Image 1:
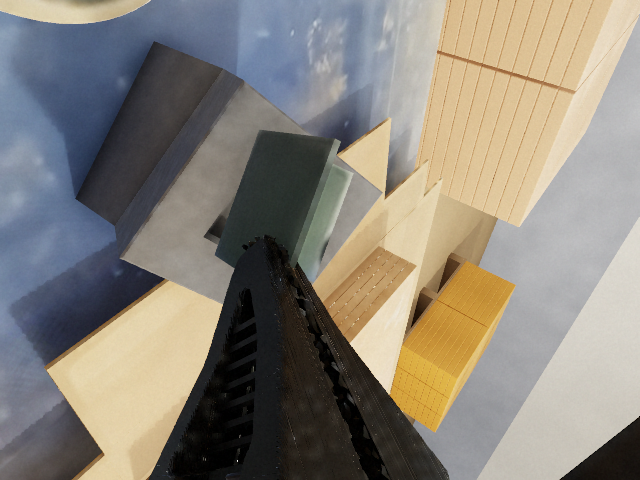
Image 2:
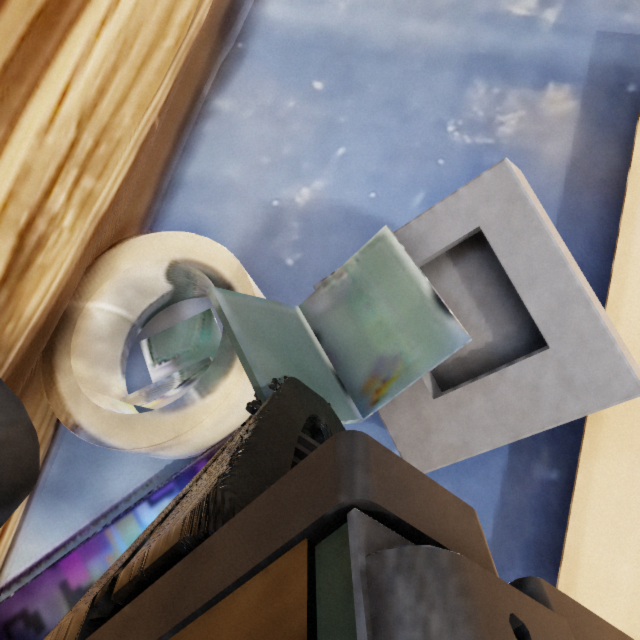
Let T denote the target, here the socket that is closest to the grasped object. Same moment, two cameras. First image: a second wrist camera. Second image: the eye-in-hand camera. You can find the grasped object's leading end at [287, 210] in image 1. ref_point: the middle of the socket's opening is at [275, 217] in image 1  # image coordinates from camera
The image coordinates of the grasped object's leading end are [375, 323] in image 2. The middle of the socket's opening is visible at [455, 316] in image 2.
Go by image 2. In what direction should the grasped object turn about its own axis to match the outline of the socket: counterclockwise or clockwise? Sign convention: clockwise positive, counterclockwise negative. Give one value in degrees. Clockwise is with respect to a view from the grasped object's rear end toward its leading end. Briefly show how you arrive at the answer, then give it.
Across its leading end, its midline runs from [327, 363] to [428, 279]
Matched to the socket, that would run from [322, 352] to [434, 290]
So it's rolled about 11° counterclockwise
Answer: 11

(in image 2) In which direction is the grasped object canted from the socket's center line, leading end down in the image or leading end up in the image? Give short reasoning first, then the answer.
Leading end at [375, 323]
30 mm back along its center line: [322, 311]
If it were straight, that would be at [329, 338]
The difference has a component of 28.1 px up in the image
At about 3.78 px/mm, that's 28.1 / 3.78 = 7.4 mm
Its rear end leans asin(7.4 / 30) = 14° that way, so its leading end points down in the image
Answer: down

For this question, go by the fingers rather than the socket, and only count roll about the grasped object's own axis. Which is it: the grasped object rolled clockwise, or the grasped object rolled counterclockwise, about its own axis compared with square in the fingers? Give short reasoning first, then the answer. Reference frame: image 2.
Across its leading end, its midline runs from [327, 363] to [428, 279]
Square in the fingers, that would run from [329, 365] to [426, 277]
So it's rolled about 2° clockwise
Answer: clockwise

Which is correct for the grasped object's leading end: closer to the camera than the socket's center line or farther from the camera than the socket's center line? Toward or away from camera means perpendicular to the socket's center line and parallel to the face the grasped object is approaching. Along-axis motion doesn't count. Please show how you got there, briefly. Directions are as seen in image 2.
Image 2: leading end at [375, 323], socket at [455, 316]
Image 1: leading end at [287, 210], socket at [275, 217]
Let g be the gap along the axis, d the offset away from image 2's camera, and s the offset downward in image 2
s ≈ -7.2 mm
In image 2 it looks 23.0 mm out along the axis: 0.28 g + 0.96 d + 0.07 s = 23.0
In image 1 it looks 0.9 mm out along the axis: 0.5 g - 0.86 d + 0.12 s = 0.9
Solving: g = 30.4 mm, d = 15.6 mm
Answer: farther
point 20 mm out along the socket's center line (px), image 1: [291, 236]
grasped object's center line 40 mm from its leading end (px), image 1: [355, 236]
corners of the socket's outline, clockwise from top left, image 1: [268, 147], [340, 200], [281, 278], [203, 237]
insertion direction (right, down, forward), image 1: [-0.40, -0.42, 0.81]
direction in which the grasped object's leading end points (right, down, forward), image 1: [-0.57, -0.24, 0.79]
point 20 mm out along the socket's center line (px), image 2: [438, 324]
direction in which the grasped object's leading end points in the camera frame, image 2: [0.56, 0.12, 0.82]
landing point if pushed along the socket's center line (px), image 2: [408, 312]
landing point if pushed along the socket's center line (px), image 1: [261, 183]

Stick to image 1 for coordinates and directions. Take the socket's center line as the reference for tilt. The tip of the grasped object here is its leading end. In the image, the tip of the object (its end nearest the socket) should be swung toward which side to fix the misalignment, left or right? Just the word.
right

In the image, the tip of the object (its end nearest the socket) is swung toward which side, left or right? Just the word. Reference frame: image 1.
left
